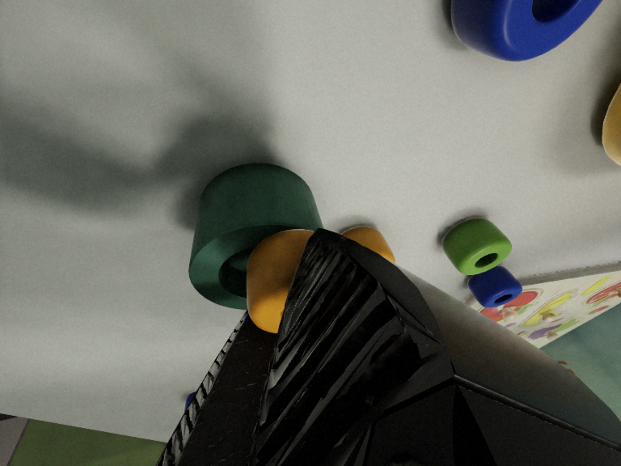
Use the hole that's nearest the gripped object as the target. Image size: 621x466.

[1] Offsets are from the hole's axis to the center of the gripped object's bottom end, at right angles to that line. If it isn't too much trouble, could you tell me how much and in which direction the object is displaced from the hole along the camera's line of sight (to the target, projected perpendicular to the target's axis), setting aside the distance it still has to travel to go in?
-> 7.5 mm toward the camera
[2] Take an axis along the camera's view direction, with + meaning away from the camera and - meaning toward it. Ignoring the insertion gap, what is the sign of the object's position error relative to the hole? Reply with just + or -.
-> -
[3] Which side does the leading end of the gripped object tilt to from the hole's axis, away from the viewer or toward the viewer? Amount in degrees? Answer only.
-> 1 degree toward
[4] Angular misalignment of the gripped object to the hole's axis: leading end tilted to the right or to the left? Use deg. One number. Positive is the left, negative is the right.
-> -1
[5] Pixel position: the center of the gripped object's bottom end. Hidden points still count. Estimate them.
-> (292, 256)
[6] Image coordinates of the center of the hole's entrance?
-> (265, 274)
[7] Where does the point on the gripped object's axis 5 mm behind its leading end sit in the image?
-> (294, 270)
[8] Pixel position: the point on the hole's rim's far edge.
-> (270, 297)
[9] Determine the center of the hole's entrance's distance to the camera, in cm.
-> 8.7 cm
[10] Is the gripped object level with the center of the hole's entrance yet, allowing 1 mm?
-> Yes
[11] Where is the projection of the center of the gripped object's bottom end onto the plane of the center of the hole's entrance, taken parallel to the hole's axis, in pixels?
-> (292, 256)
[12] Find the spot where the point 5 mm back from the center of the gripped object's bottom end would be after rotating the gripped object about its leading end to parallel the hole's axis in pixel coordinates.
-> (295, 269)
